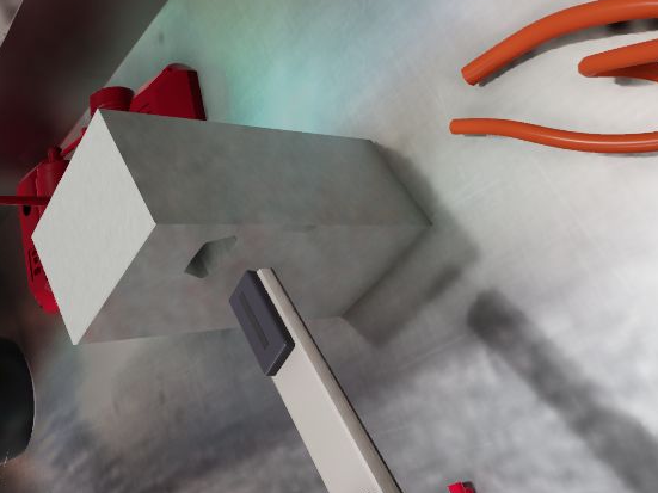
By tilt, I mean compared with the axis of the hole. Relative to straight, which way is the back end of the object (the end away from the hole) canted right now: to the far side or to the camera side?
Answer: Camera side
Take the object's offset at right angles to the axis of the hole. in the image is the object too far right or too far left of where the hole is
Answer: too far right
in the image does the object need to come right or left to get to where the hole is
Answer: left
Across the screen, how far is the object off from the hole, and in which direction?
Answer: 6.0 mm to the right
